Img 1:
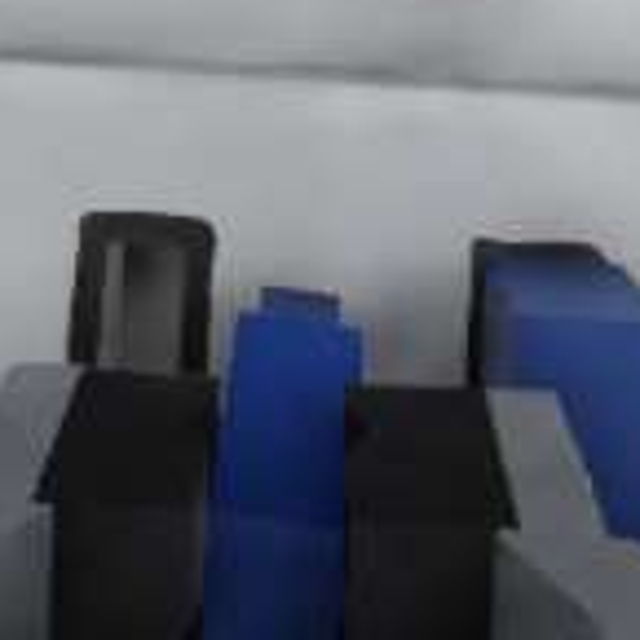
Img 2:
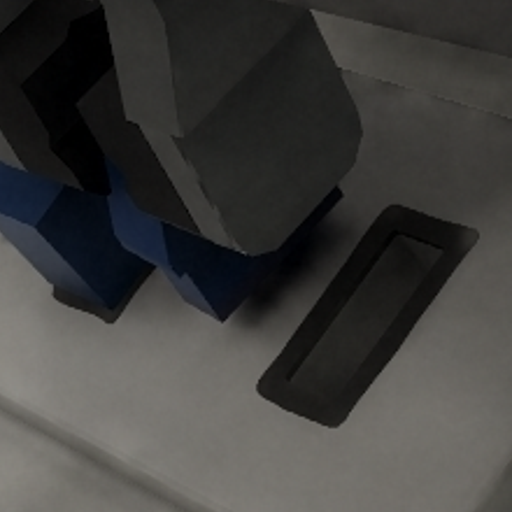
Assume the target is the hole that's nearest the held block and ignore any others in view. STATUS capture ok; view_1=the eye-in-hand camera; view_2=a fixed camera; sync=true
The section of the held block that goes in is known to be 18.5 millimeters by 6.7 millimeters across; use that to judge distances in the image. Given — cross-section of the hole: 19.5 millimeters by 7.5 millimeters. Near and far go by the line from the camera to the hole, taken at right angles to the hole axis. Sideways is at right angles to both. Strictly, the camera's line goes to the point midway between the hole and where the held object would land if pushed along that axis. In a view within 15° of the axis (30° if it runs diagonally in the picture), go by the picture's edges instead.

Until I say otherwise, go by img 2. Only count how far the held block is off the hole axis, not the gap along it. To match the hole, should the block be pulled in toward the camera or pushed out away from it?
Pulled in

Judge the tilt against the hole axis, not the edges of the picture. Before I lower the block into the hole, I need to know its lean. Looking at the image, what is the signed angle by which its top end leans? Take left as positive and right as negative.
-5°

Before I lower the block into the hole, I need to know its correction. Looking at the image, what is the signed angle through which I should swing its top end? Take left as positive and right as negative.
5°

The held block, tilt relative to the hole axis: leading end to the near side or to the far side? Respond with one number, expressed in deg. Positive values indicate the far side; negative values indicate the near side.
-2

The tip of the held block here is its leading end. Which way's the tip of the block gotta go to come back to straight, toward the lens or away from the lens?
Away

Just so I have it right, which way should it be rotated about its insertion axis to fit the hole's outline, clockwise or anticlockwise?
Anticlockwise
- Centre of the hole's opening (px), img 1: [137, 357]
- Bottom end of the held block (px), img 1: [286, 399]
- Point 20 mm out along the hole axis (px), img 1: [91, 453]
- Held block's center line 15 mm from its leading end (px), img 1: [278, 498]
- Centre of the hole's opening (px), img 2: [364, 314]
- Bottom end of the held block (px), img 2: [263, 248]
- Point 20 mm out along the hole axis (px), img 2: [269, 200]
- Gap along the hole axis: 3.6 mm
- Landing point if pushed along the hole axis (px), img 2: [280, 267]
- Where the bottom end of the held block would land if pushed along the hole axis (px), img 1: [288, 384]

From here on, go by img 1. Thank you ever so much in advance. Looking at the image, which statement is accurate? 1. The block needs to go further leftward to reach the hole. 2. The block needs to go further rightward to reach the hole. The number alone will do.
1

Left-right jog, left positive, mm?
13.4 mm
